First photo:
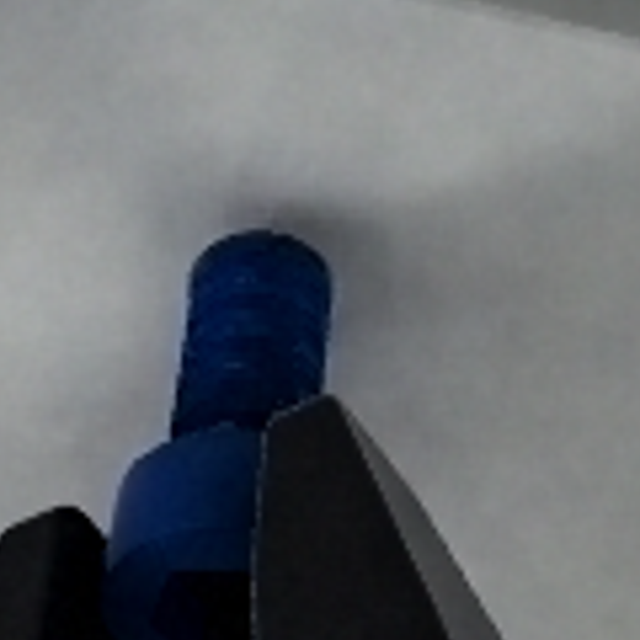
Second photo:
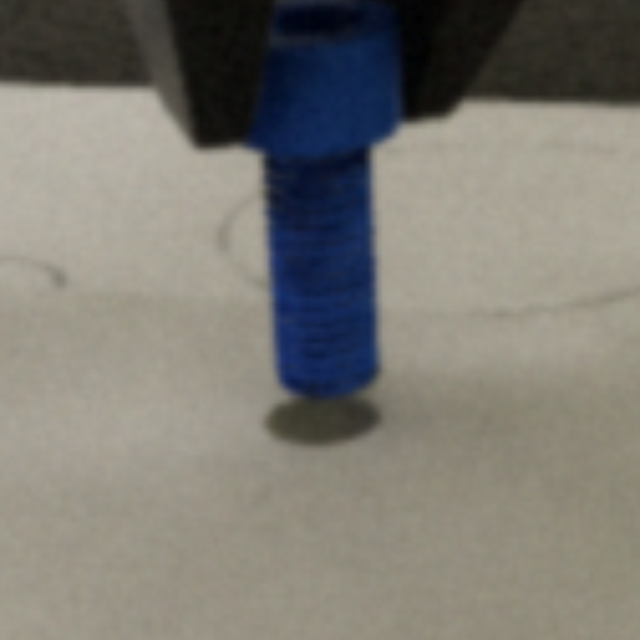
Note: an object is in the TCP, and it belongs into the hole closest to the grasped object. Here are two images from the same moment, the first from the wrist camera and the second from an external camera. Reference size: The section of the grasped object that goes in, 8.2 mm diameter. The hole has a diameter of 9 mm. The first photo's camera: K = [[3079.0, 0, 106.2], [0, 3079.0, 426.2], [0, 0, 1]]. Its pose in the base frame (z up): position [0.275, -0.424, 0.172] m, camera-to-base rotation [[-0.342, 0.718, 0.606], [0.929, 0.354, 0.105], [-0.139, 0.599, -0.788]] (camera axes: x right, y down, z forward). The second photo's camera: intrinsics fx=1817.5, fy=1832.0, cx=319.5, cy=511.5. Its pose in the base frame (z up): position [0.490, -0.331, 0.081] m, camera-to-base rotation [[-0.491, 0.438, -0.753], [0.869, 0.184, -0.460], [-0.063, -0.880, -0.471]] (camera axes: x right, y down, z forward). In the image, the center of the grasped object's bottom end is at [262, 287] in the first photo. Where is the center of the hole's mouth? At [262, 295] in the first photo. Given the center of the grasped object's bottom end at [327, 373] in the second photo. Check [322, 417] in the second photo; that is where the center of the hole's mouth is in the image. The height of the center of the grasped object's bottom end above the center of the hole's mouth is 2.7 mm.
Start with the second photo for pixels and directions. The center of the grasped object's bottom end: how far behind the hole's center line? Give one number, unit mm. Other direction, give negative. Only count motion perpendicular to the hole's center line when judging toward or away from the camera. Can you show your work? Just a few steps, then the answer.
The second photo: leading end at [327, 373], hole at [322, 417]
The first photo: leading end at [262, 287], hole at [262, 295]
Let g be the gap along the axis, d the offset away from the second photo's camera, and s the offset to the right in the second photo
s ≈ 0.7 mm
In the second photo it looks 3.5 mm out along the axis: 0.9 g + 0.43 d = 3.5
In the first photo it looks -0.5 mm out along the axis: 0.57 g - 0.78 d - 0.24 s = -0.5
Solving: g = 2.7 mm, d = 2.4 mm
Answer: 2.4
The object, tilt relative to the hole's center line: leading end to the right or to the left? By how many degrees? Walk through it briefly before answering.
Leading end at [327, 373]
20 mm back along its center line: [315, 131]
If it were straight, that would be at [311, 126]
The difference has a component of 3.3 px to the right
At about 13.47 px/mm, that's 3.3 / 13.47 = 0.2 mm
Its back end leans asin(0.2 / 20) = 1° that way, so its leading end points to the left
Answer: 1° left
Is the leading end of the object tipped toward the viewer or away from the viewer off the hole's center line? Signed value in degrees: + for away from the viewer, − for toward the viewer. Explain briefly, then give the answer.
Leading end at [327, 373]
20 mm back along its center line: [315, 131]
If it were straight, that would be at [311, 126]
The difference has a component of 4.7 px toward the viewer
At about 3.9 px/mm, that's 4.7 / 3.9 = 1.2 mm
Its back end leans asin(1.2 / 20) = 3° that way, so its leading end points away from the viewer
Answer: 3
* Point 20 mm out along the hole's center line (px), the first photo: [226, 500]
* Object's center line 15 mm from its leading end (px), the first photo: [241, 452]
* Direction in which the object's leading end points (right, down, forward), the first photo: [0.12, -0.65, 0.75]
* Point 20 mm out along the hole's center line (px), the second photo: [305, 171]
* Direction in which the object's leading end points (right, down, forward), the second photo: [0.05, 0.85, 0.52]
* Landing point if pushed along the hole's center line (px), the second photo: [329, 404]
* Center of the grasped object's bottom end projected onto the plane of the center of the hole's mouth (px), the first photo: [267, 262]
